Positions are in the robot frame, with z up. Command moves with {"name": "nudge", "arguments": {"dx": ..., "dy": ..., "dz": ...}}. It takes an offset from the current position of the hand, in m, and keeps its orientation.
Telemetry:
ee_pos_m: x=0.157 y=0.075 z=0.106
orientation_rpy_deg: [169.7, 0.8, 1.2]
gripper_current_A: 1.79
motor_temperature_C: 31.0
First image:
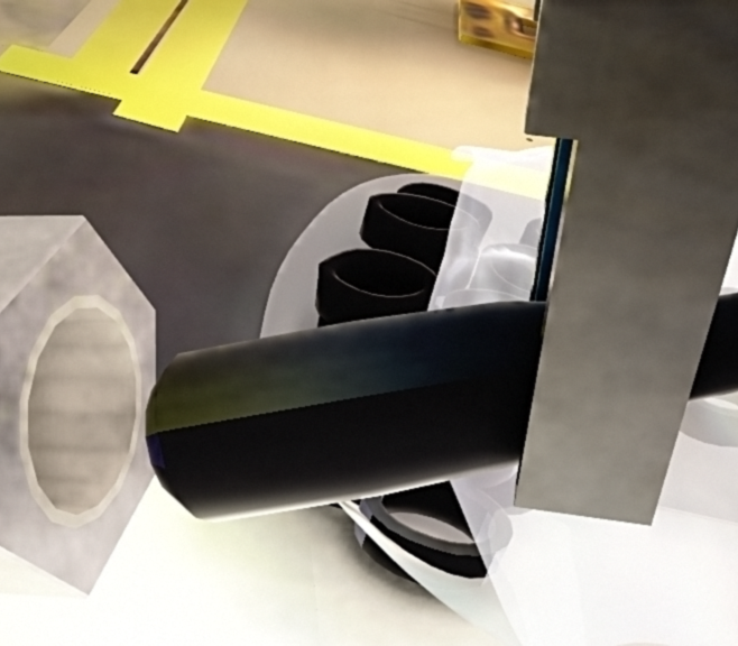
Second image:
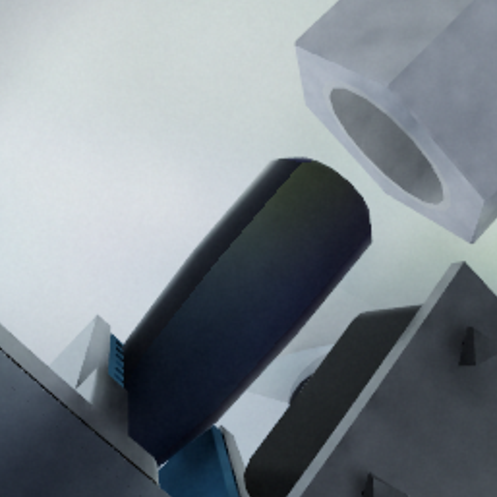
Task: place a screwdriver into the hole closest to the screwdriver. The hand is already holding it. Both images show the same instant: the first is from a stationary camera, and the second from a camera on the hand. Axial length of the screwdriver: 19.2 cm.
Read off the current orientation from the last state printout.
[169.7, 0.8, 1.2]
